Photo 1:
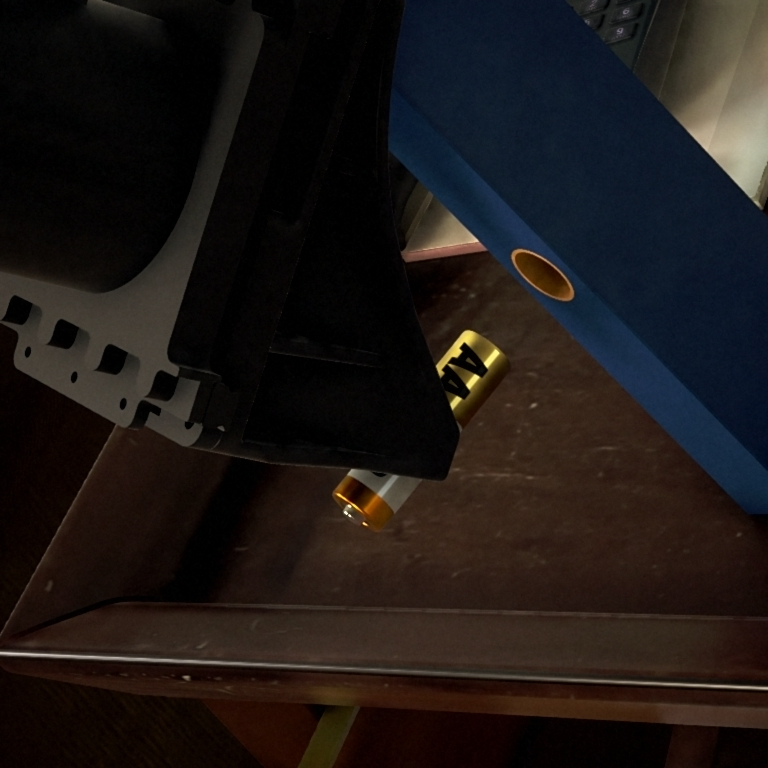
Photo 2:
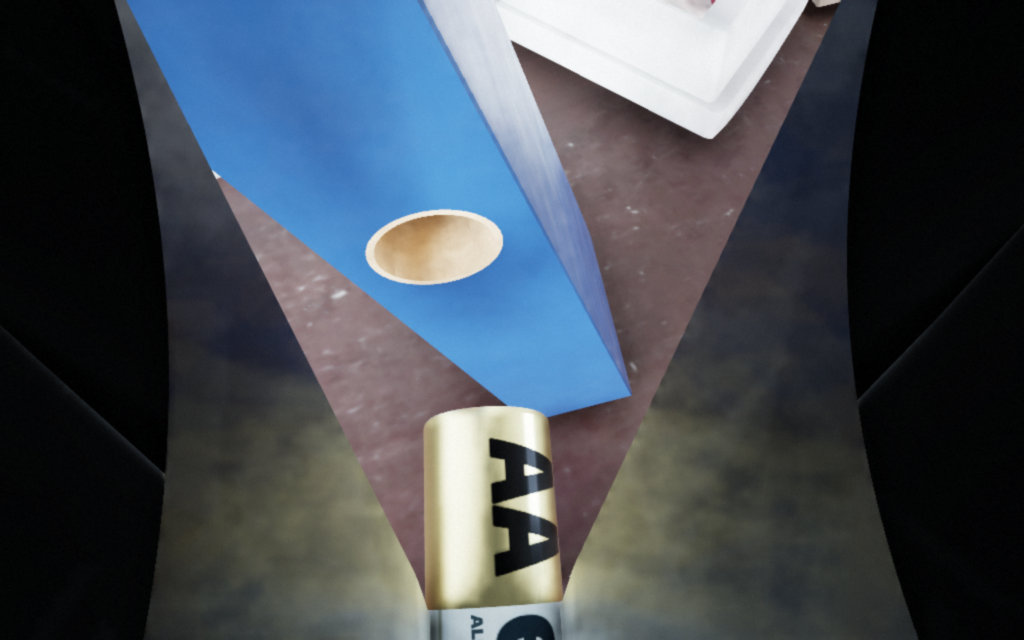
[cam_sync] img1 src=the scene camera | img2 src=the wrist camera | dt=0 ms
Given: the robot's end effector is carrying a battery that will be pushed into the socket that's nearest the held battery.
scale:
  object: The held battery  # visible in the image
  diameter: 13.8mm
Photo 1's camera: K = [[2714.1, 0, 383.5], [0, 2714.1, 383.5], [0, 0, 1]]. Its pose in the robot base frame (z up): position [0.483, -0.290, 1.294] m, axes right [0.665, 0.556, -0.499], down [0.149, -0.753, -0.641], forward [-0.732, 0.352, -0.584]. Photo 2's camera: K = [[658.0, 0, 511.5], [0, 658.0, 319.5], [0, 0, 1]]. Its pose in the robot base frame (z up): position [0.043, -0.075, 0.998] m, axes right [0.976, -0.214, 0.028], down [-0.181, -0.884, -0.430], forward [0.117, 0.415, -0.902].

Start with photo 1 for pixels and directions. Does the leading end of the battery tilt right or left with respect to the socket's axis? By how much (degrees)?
right, 1.3°
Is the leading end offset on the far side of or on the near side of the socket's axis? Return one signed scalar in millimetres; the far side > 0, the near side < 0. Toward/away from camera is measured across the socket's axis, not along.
-3.2
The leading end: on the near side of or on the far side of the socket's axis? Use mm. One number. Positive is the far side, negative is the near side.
-3.2
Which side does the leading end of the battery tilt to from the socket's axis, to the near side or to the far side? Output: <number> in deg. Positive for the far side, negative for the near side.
-7.0
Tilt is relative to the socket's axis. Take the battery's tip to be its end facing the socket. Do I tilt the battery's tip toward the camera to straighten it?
No.
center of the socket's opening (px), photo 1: (542, 275)
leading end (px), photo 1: (488, 348)
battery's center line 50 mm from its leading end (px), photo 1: (351, 517)
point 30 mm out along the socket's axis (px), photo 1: (467, 371)
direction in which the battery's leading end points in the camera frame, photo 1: [0.62, -0.76, 0.20]
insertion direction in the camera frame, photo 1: [0.59, -0.75, 0.32]
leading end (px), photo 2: (486, 420)
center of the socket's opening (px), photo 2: (435, 250)
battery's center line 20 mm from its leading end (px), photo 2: (495, 618)
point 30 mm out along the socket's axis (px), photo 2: (469, 484)
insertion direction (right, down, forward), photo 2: [-0.17, -0.89, 0.42]
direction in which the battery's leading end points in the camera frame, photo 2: [-0.06, -0.93, 0.37]
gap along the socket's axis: 23.7 mm
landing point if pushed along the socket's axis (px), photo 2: (457, 240)
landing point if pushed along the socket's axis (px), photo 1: (547, 272)
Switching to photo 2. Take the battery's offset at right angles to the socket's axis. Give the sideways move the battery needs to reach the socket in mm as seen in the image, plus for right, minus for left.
-2.9 mm
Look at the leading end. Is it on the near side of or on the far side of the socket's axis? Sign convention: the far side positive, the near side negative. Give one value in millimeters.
-1.5
